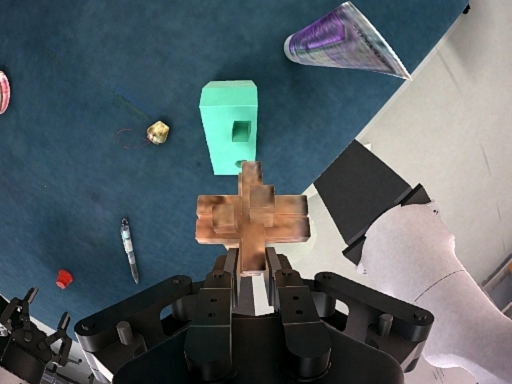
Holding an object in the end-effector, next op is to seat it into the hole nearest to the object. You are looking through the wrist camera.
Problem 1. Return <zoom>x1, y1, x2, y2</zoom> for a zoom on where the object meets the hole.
<zoom>110, 20, 380, 290</zoom>
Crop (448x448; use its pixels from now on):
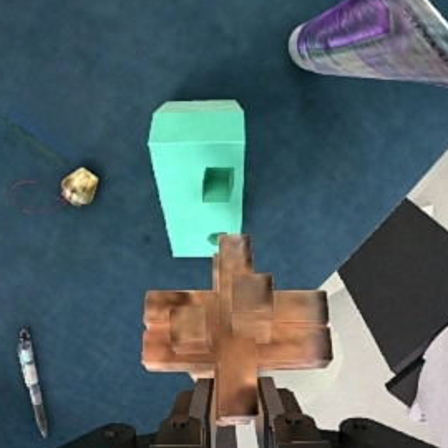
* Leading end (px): (231, 251)
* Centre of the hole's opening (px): (217, 185)
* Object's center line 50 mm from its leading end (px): (233, 362)
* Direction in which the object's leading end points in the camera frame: [-0.02, -0.90, 0.44]
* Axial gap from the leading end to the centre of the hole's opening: 44.9 mm
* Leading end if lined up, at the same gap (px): (216, 261)
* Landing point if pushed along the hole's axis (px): (230, 173)
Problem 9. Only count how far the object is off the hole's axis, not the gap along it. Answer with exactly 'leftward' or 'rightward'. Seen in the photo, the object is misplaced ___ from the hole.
rightward
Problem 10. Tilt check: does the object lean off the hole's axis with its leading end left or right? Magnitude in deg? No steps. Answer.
0 degrees
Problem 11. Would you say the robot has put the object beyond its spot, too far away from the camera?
No
